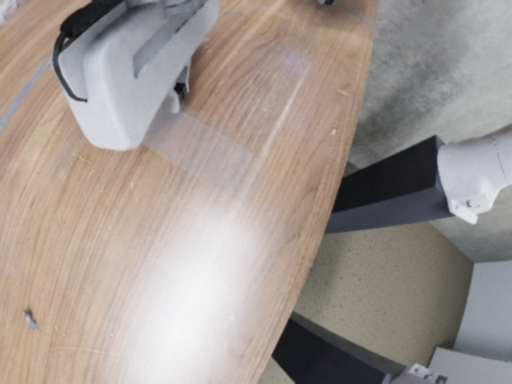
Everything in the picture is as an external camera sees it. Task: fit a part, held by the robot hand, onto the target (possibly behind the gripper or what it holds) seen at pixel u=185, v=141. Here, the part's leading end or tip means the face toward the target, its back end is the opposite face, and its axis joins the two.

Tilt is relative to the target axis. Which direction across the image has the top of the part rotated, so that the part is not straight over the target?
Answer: Right
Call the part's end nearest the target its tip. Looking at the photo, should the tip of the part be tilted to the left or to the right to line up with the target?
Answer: To the right.
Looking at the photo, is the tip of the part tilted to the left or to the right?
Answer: To the left.
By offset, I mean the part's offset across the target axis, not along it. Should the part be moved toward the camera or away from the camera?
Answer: away from the camera
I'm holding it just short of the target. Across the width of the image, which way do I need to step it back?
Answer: To the left.
